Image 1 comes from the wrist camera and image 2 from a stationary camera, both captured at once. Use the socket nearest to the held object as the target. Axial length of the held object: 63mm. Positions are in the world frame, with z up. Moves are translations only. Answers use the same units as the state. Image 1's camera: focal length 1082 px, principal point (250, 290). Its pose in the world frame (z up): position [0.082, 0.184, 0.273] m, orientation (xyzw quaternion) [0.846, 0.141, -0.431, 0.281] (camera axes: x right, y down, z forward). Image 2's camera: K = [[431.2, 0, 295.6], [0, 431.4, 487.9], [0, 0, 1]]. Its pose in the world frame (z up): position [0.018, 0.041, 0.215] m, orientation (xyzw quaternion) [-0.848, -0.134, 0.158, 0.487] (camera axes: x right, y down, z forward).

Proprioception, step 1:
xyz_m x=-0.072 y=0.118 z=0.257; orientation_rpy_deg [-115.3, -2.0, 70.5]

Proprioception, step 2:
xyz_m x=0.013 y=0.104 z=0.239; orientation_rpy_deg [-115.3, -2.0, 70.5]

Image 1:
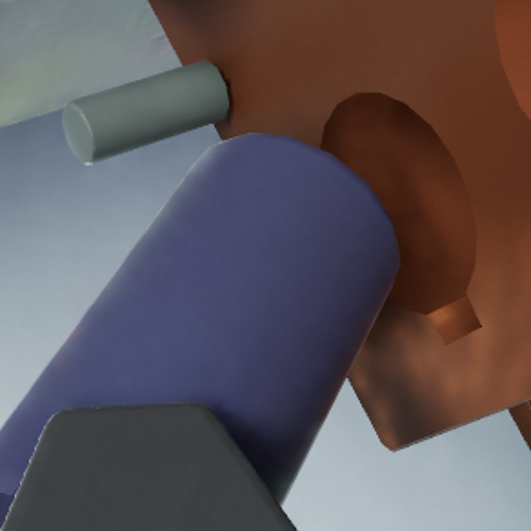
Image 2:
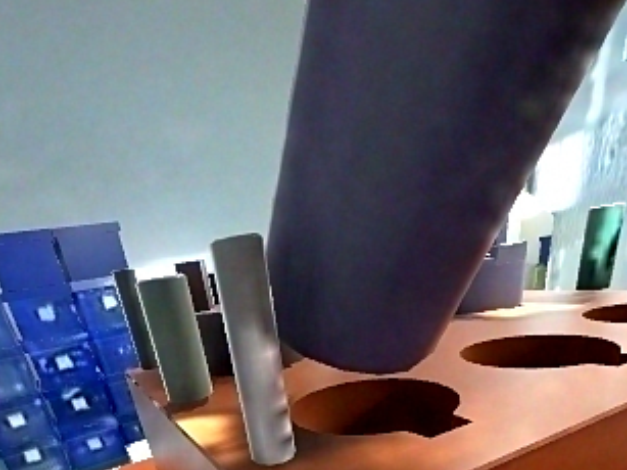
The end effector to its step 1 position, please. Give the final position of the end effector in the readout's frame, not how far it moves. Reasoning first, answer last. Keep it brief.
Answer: Now at x=0.013 y=0.104 z=0.239
Move by x=-0.085 y=0.014 z=0.018
x: 0.013 - 0.085 = -0.072
y: 0.104 + 0.014 = 0.118
z: 0.239 + 0.018 = 0.257
=> x=-0.072 y=0.118 z=0.257
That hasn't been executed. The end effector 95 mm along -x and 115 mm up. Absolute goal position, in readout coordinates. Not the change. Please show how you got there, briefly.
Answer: Now at x=0.013 y=0.104 z=0.239
Move by x=-0.095 y=0.000 z=0.115
x: 0.013 - 0.095 = -0.082
y: 0.104 + 0.000 = 0.104
z: 0.239 + 0.115 = 0.354
=> x=-0.082 y=0.104 z=0.354
